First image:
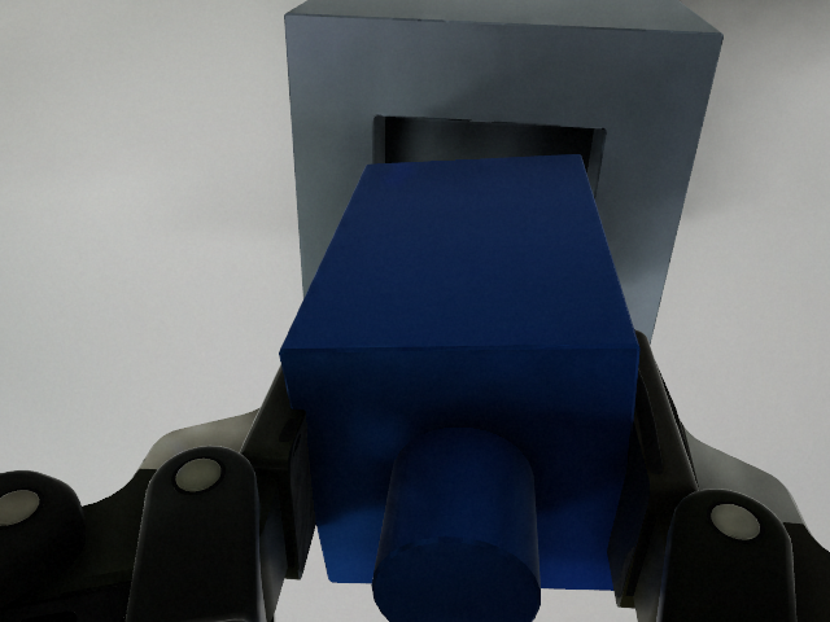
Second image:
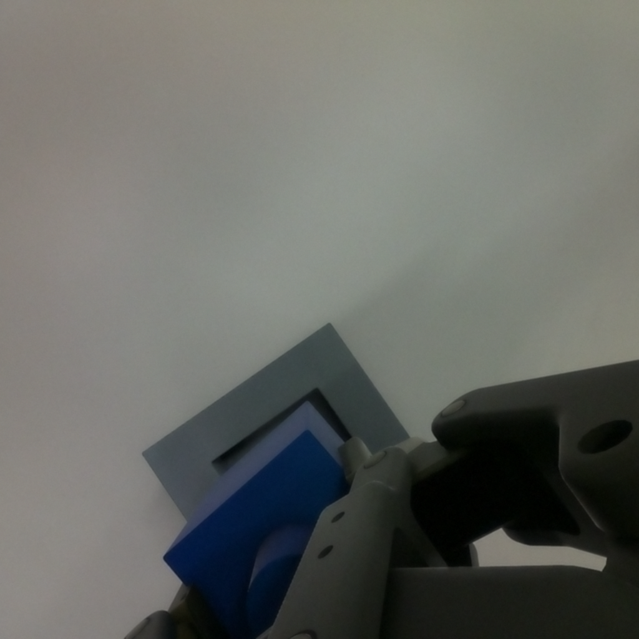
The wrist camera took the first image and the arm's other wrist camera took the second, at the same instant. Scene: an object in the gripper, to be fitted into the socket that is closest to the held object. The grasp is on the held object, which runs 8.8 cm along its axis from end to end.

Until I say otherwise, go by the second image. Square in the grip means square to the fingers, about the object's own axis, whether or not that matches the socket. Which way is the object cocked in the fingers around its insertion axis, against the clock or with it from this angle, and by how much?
Against the clock, 5.8°

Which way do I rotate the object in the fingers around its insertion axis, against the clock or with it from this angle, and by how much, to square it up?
With the clock, 5.8°

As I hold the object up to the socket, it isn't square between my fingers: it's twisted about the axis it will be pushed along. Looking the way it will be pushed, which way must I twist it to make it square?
Clockwise

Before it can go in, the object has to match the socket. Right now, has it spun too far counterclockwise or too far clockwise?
counterclockwise

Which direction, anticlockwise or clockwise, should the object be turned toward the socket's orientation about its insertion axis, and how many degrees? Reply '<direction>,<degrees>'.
clockwise,6.2
